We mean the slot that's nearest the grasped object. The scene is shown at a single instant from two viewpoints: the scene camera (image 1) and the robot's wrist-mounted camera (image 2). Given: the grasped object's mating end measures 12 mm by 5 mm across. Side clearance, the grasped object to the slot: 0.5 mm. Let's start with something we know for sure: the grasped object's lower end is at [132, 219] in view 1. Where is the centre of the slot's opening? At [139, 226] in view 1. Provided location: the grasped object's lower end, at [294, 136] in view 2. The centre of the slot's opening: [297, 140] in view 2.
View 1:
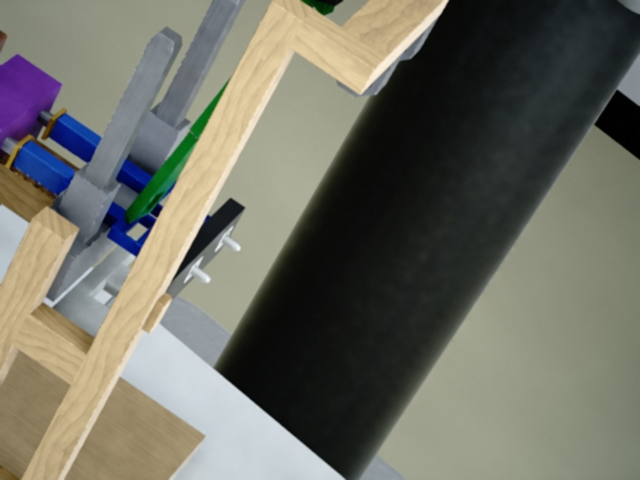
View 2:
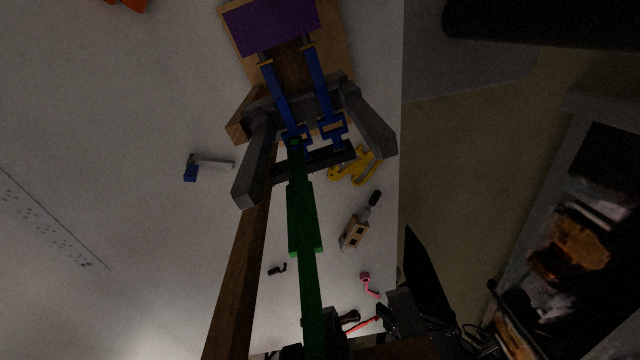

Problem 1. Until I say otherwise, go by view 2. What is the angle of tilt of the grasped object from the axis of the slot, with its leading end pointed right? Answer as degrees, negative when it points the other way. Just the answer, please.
-3.2

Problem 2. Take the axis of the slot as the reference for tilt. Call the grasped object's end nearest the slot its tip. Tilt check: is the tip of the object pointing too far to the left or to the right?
left

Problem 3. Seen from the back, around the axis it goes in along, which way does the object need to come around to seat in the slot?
Counterclockwise

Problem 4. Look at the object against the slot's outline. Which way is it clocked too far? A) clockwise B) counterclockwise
A

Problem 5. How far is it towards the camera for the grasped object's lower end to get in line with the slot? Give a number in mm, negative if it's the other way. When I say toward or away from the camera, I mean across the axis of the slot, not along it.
-3.3

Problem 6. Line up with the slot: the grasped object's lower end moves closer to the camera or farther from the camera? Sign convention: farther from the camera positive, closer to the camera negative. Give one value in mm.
3.3

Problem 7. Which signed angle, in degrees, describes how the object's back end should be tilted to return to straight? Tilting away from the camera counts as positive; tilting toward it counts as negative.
-8.6°

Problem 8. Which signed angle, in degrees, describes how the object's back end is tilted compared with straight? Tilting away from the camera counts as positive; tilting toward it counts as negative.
+8.6°
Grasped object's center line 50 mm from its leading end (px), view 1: [195, 140]
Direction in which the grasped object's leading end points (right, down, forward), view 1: [-0.55, 0.62, 0.57]
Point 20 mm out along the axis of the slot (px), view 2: [297, 151]
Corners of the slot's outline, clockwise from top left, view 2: [285, 139], [306, 132], [309, 140], [288, 147]
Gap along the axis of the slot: 1.5 mm
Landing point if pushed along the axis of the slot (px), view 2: [294, 136]
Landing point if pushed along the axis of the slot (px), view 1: [130, 222]
